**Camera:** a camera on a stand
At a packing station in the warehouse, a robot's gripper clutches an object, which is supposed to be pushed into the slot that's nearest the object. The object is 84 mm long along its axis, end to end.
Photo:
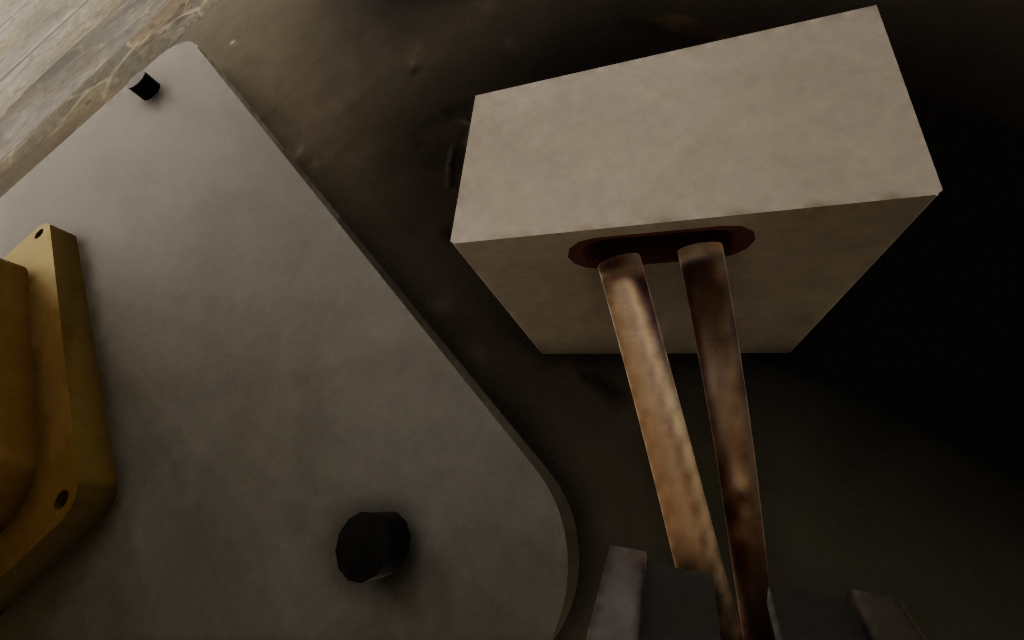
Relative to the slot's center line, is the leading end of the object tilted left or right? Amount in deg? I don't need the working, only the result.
8 deg left
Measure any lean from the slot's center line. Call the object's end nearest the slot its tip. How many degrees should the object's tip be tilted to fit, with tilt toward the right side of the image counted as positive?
8°
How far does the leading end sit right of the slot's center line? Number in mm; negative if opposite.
0.3
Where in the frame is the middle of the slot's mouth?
[654, 249]
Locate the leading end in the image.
[656, 251]
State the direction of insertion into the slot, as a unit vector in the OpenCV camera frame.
[0.09, -0.93, 0.36]
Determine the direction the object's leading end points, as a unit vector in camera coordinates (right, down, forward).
[-0.05, -0.92, 0.39]
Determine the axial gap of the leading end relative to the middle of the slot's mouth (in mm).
0.6
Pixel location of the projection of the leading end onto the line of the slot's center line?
[654, 252]
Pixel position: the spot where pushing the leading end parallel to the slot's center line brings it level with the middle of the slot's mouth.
[656, 248]
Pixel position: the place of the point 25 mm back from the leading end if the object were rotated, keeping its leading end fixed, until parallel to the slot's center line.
[661, 382]
